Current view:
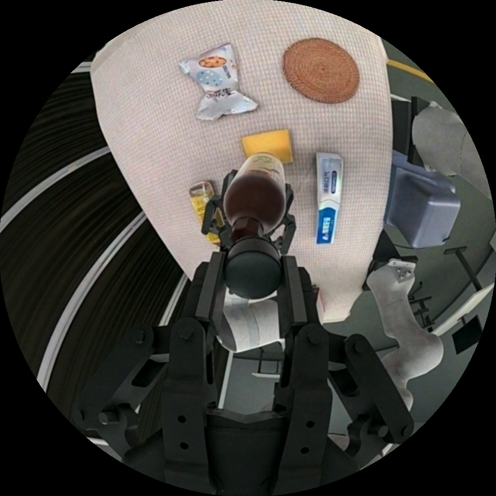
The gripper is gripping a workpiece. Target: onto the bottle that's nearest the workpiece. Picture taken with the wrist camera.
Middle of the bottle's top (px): [245, 239]
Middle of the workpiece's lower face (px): [253, 260]
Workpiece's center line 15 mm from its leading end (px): [252, 275]
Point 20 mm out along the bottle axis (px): [240, 259]
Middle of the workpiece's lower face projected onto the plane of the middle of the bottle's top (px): [258, 228]
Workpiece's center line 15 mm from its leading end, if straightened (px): [249, 282]
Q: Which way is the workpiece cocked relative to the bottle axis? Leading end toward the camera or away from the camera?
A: Away
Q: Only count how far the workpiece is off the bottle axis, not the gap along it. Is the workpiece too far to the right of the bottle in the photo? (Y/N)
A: Y
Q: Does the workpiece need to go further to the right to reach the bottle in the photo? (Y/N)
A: N
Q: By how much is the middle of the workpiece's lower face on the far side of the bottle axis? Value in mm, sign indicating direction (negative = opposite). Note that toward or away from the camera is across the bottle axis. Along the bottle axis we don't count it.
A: -12.3
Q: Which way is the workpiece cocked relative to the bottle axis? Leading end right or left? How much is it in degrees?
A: Left, 2 degrees
